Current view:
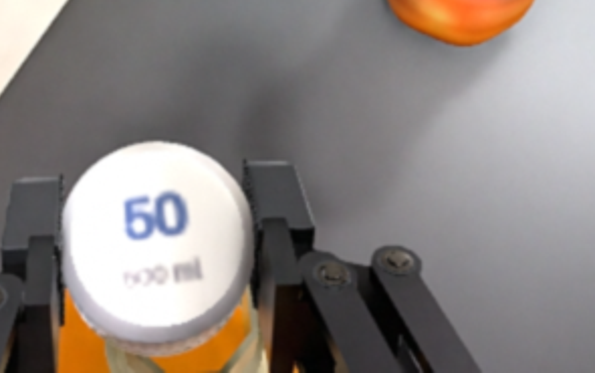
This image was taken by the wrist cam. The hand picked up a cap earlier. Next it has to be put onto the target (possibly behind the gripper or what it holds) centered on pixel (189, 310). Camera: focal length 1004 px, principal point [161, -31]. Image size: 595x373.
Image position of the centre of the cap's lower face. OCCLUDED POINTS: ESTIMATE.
[156, 259]
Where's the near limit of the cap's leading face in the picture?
[158, 357]
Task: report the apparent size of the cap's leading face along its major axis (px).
187 px
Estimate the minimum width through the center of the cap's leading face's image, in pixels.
182 px
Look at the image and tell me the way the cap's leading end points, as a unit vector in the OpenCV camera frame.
[-0.01, 0.44, 0.90]
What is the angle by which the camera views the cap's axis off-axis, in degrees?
10.2 deg
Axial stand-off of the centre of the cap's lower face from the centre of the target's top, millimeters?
Can't tell exactly when looking along the axis: roughly 8 to 28 mm. A look from the side would settle it.
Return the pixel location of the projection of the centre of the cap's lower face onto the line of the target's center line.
[189, 291]
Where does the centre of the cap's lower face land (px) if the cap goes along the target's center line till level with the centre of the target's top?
[157, 279]
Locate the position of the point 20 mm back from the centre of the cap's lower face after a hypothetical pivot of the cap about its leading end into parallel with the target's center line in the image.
[153, 220]
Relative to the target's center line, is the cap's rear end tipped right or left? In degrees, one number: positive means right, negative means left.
+1.2
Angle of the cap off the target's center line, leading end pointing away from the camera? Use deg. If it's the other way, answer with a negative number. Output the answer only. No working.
+7.3
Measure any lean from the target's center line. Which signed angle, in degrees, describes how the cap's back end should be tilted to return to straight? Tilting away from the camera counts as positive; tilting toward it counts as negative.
+7.3°
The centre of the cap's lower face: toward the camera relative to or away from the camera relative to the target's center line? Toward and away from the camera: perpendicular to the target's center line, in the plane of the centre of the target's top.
away
